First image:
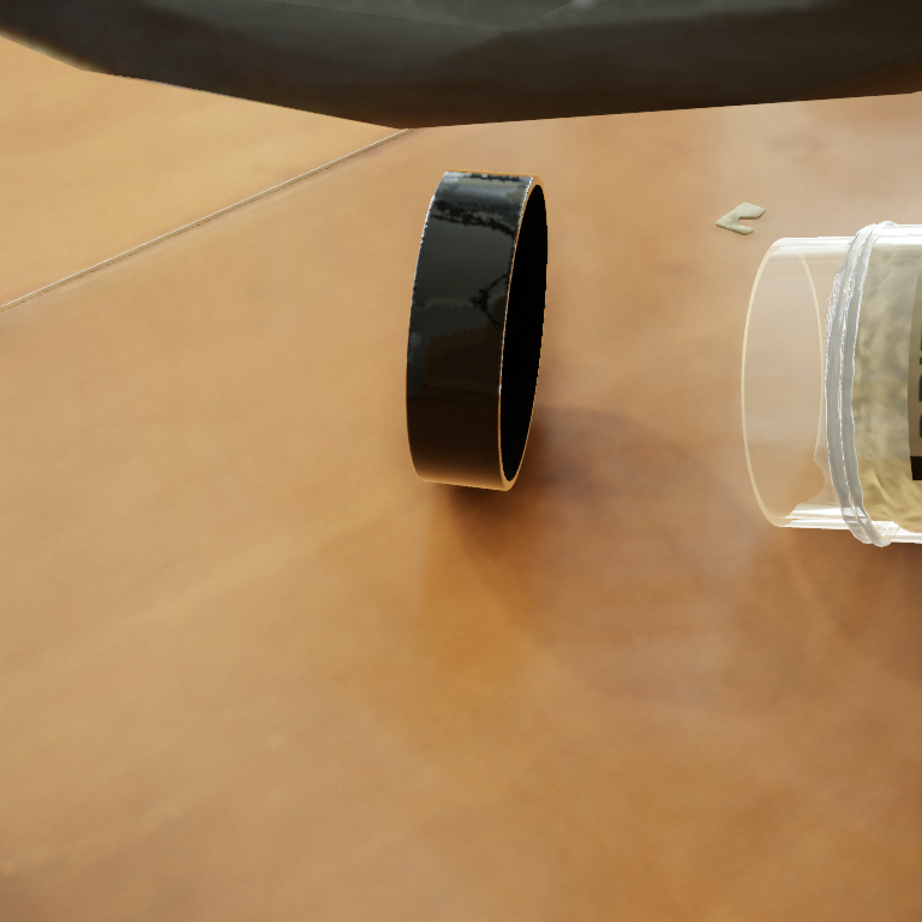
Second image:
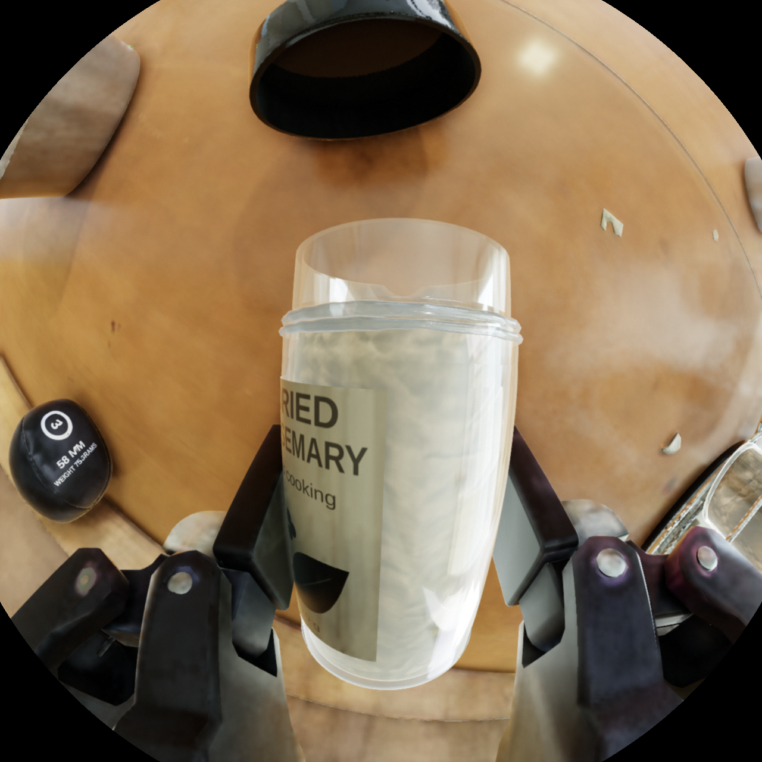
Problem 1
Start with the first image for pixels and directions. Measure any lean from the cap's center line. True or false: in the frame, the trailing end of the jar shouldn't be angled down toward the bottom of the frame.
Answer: False

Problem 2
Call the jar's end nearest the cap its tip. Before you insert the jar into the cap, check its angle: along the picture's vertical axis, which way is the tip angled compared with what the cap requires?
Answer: Down

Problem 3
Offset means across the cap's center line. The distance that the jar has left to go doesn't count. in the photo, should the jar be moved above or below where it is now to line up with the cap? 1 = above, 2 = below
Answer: 1

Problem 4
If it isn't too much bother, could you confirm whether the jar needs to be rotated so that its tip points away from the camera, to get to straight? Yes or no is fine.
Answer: No

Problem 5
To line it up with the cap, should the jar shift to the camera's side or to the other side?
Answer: the camera's side
